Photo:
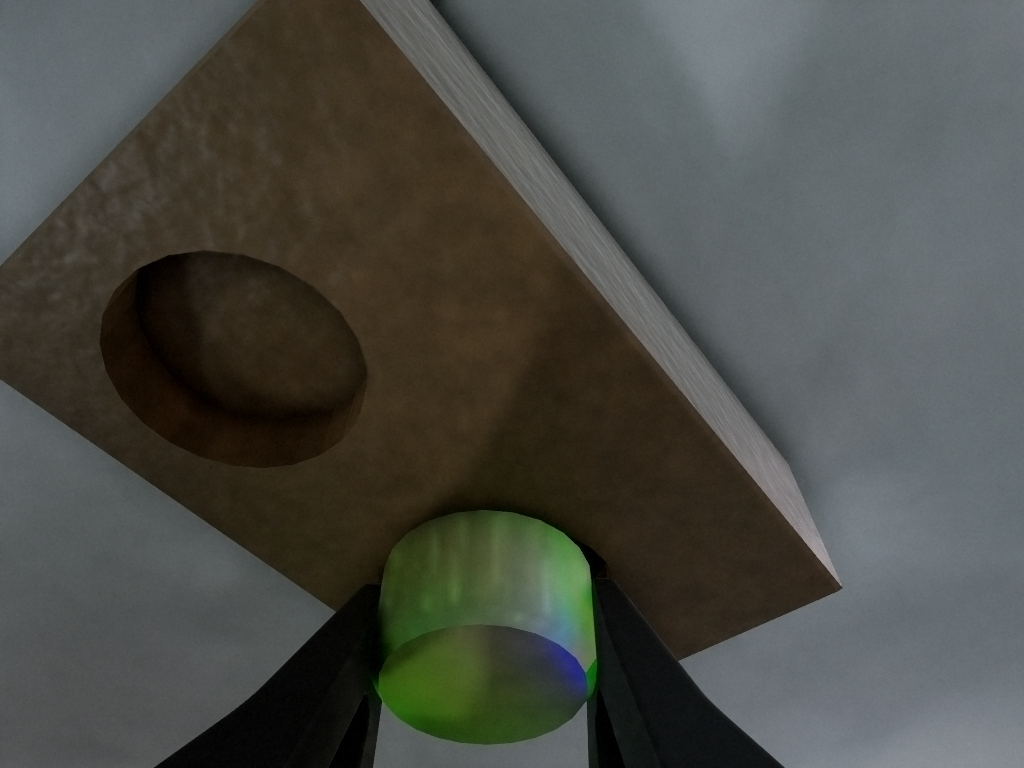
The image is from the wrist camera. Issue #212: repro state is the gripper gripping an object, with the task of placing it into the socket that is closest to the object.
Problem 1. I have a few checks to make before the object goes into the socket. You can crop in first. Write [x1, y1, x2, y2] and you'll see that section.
[180, 270, 670, 760]
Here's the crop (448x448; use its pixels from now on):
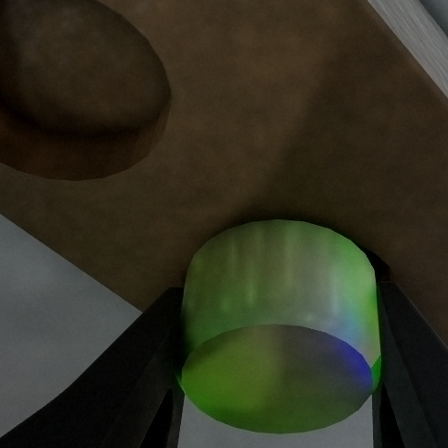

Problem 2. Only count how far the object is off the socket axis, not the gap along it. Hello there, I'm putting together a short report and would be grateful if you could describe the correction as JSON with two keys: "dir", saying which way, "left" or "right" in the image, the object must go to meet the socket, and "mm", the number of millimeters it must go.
{"dir": "right", "mm": 3.9}

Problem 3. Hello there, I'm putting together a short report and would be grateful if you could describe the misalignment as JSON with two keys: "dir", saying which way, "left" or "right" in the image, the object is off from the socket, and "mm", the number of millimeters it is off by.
{"dir": "left", "mm": 3.9}

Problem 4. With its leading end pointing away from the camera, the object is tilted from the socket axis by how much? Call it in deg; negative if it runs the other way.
-0.8

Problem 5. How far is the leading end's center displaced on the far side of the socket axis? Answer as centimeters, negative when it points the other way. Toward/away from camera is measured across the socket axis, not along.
-0.42

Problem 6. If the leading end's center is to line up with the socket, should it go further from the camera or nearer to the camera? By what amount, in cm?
Further, 0.42 cm

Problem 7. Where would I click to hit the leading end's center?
x=281, y=286

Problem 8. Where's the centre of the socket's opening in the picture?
x=305, y=300

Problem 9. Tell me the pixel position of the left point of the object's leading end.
x=186, y=284

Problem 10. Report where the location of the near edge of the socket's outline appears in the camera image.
x=307, y=233

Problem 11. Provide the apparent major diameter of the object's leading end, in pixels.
190 px

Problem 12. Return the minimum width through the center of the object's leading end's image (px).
124 px

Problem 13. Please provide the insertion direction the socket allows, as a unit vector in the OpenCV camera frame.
[0.00, -0.58, 0.81]

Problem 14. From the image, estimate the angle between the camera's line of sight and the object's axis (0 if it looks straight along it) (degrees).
50.9°

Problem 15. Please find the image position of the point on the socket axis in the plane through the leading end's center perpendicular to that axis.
x=305, y=303

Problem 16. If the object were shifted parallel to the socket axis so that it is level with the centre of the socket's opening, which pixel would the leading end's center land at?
x=281, y=283
